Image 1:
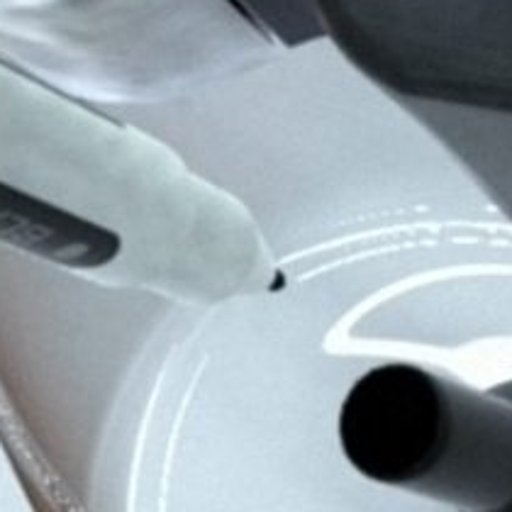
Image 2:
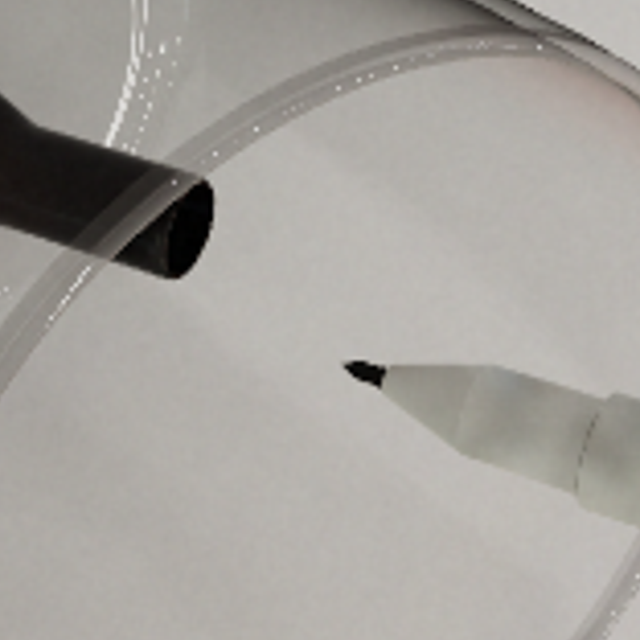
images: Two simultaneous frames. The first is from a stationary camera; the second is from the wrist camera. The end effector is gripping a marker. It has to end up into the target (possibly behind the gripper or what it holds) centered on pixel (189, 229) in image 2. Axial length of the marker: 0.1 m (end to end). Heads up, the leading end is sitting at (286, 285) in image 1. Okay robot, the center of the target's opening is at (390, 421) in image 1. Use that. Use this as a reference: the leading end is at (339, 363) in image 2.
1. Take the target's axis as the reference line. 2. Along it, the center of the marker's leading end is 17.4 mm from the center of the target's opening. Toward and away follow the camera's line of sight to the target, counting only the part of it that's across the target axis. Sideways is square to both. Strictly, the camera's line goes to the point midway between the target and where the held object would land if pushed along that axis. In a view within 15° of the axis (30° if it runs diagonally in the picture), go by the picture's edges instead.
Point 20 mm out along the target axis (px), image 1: (273, 380)
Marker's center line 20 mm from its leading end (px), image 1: (166, 230)
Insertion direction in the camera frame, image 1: [0.41, 0.10, 0.91]
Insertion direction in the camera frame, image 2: [-0.92, -0.25, 0.29]
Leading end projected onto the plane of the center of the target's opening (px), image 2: (173, 309)
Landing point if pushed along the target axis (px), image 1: (386, 328)
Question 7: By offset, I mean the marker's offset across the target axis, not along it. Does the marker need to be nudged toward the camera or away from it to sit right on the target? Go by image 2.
Toward it
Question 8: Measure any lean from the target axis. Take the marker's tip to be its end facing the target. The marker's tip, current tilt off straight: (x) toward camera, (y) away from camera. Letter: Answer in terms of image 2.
y
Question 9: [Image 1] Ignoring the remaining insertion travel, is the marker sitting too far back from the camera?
Yes.
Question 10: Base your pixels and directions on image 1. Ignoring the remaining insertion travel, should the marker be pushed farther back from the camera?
No.
